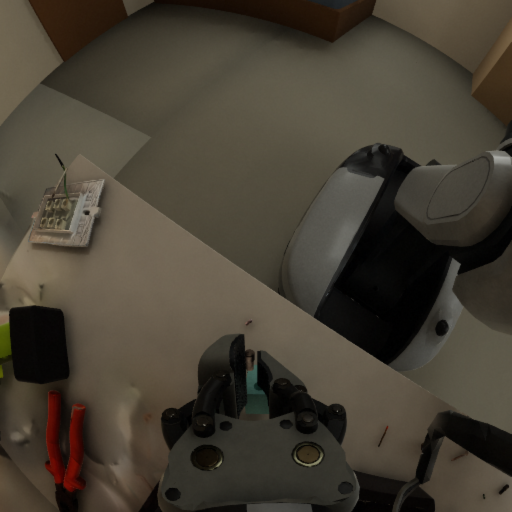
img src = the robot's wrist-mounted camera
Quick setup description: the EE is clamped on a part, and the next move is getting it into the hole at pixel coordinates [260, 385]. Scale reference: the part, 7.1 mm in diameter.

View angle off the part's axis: 51°
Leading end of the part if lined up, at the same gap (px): (259, 368)
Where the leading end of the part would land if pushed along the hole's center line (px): (251, 386)
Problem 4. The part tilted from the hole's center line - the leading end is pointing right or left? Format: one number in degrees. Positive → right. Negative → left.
-3
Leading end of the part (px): (249, 369)
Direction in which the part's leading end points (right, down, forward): [0.01, 0.97, 0.25]
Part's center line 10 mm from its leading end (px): (249, 358)
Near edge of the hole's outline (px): (261, 390)
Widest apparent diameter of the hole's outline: 14 px
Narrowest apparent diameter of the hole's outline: 9 px
